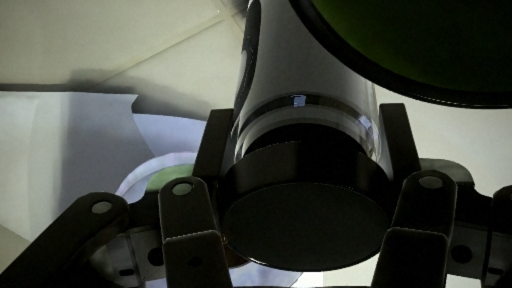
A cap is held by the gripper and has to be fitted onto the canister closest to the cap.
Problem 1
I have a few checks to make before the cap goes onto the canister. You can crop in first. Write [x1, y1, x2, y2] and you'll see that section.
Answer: [190, 38, 440, 288]
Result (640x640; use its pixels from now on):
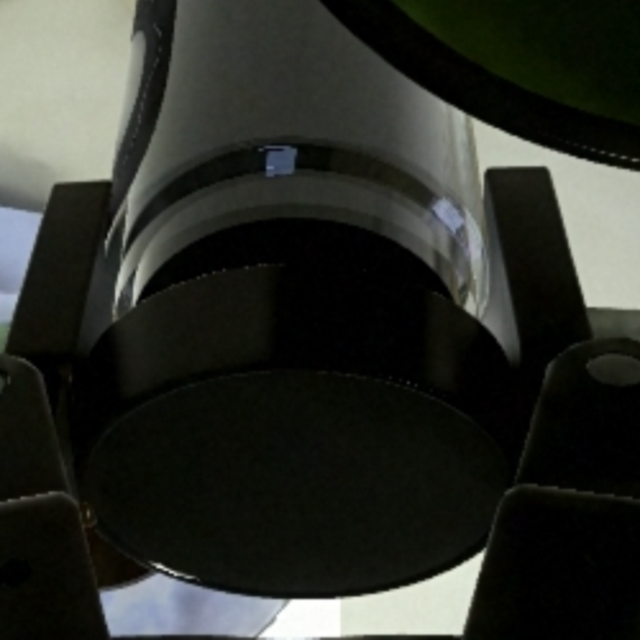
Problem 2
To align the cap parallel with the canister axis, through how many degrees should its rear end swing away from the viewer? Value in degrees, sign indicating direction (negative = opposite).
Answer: -7.9
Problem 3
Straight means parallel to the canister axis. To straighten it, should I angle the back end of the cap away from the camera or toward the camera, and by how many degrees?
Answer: Toward the camera, 7.9 degrees
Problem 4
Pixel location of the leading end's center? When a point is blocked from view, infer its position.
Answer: [295, 398]
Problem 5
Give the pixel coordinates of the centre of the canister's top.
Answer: [294, 308]
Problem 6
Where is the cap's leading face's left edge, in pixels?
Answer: [82, 397]
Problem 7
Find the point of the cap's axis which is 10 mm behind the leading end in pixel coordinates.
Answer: [295, 480]
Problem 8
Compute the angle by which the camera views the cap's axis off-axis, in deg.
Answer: 55.2
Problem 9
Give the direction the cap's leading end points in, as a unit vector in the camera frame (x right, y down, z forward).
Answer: [0.05, -0.77, 0.63]
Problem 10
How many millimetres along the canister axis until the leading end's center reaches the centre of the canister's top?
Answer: 13.1 mm
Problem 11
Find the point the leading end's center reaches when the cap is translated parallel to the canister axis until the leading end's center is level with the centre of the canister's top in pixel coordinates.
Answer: [296, 311]
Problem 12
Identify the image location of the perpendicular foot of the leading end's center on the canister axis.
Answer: [294, 395]
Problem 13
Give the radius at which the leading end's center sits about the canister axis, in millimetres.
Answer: 0.5
